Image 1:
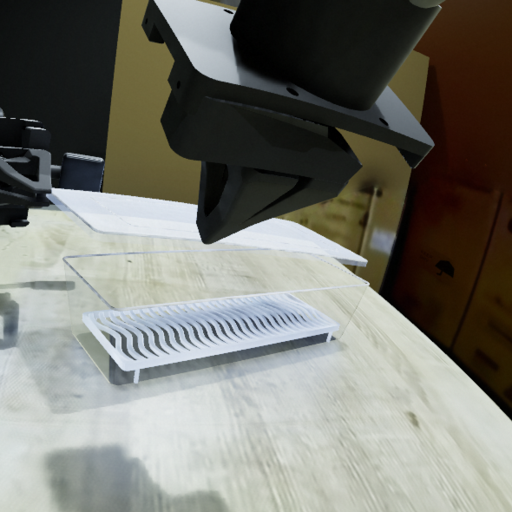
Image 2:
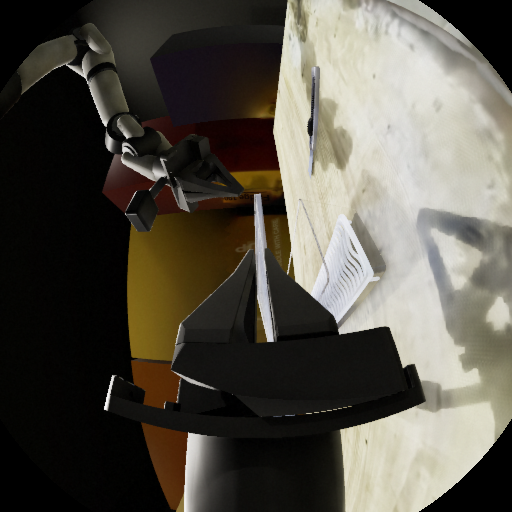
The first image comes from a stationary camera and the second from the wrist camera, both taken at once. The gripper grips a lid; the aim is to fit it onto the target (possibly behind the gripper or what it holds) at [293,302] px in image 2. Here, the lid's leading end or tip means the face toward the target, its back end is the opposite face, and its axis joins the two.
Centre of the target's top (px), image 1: (236, 269)

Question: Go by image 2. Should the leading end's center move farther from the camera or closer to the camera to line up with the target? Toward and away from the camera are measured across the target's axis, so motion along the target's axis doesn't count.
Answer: Farther

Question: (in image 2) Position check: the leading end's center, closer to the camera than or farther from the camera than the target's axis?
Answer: Closer

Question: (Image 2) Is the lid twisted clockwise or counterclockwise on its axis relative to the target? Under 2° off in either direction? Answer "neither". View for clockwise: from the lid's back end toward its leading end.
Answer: neither
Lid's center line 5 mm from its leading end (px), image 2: (268, 308)
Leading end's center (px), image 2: (272, 308)
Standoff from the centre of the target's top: 32 mm
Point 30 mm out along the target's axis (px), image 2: (272, 304)

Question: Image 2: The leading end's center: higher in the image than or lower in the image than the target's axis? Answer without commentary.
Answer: Lower

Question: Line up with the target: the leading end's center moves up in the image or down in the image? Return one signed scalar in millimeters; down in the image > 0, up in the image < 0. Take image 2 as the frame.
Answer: -5
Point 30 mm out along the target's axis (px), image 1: (242, 235)

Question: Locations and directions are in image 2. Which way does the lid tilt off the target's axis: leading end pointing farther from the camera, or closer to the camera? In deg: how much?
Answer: 6.3° closer

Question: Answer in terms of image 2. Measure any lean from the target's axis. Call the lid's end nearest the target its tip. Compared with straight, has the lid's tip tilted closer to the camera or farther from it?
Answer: Closer to the camera.
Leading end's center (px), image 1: (227, 230)
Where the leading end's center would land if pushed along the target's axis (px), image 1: (221, 265)
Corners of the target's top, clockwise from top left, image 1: (59, 256), (299, 248), (372, 284), (112, 310)
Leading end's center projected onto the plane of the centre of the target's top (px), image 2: (295, 305)
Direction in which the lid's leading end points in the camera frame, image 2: [0.99, -0.09, -0.08]

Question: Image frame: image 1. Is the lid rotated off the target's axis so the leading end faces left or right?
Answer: Left

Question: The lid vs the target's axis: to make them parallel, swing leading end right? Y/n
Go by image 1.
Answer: Yes
